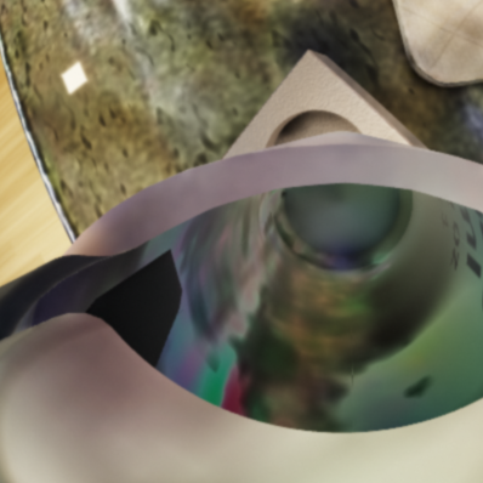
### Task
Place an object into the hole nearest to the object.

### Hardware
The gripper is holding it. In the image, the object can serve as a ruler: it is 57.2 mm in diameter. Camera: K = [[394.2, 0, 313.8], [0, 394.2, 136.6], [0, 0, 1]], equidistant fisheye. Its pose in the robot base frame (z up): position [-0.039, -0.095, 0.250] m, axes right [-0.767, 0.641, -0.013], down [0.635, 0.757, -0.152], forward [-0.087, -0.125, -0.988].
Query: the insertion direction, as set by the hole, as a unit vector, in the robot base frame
[-0.38, 0.00, -0.93]

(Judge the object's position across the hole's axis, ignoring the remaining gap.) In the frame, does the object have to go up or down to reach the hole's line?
It has to go up in the frame.

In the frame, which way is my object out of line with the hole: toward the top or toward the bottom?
bottom

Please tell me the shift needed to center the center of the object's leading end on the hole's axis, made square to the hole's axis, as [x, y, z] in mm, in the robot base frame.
[9.4, -18.8, -3.8]

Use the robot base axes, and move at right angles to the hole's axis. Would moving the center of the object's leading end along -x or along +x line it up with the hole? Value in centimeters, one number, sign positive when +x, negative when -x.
0.94

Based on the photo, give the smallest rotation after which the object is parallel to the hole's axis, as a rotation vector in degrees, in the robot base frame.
[5, 13, -2]

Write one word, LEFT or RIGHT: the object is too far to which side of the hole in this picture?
RIGHT

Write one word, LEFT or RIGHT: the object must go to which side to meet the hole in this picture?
LEFT

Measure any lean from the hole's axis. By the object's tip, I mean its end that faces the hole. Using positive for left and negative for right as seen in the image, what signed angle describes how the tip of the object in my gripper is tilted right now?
13°

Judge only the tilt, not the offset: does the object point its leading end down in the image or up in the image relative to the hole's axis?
down

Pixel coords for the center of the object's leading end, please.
(342, 199)

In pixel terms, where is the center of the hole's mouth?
(316, 168)

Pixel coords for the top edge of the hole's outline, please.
(316, 109)

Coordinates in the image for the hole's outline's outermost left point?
(262, 165)

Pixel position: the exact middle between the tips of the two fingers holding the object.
(344, 257)

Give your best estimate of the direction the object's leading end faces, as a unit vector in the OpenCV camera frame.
[0.07, -0.02, 1.00]

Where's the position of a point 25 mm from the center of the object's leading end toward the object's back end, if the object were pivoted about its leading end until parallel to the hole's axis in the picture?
(325, 217)

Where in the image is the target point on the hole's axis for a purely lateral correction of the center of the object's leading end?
(296, 180)

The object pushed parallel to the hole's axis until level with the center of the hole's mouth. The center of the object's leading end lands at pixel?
(355, 185)
